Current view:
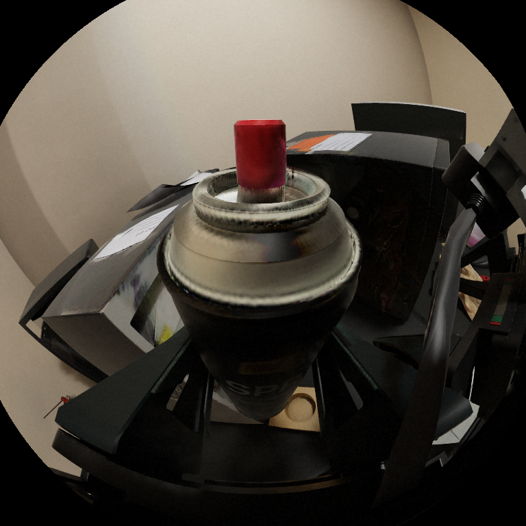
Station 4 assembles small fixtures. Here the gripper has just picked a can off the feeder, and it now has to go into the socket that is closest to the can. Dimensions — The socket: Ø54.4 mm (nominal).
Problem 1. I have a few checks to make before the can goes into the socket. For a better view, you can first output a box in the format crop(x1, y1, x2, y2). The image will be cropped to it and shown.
crop(60, 206, 380, 526)
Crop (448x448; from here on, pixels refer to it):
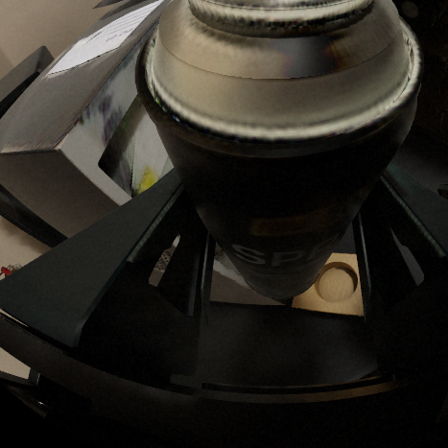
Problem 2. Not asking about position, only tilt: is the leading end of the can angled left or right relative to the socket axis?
left
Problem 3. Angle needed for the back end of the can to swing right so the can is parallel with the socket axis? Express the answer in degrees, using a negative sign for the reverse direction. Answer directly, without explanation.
-17
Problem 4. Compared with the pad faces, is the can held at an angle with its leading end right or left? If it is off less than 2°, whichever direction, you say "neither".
neither
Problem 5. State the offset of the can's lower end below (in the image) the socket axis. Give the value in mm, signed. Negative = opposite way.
+12.2
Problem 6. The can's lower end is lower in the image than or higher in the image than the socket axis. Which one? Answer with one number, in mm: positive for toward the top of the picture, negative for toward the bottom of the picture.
-12.2
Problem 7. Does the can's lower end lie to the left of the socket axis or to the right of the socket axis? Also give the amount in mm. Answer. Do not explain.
left, 11.4 mm
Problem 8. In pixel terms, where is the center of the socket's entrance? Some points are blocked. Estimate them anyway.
(335, 281)
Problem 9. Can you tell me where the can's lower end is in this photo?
(280, 259)
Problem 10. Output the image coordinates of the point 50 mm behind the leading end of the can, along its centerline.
(280, 238)
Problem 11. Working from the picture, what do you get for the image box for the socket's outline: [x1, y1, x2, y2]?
[313, 261, 357, 302]
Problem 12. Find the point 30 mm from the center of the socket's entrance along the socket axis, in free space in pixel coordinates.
(332, 278)
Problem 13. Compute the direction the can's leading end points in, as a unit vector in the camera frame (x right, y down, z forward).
[-0.01, 0.75, 0.66]
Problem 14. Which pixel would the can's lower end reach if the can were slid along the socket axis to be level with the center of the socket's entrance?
(326, 292)
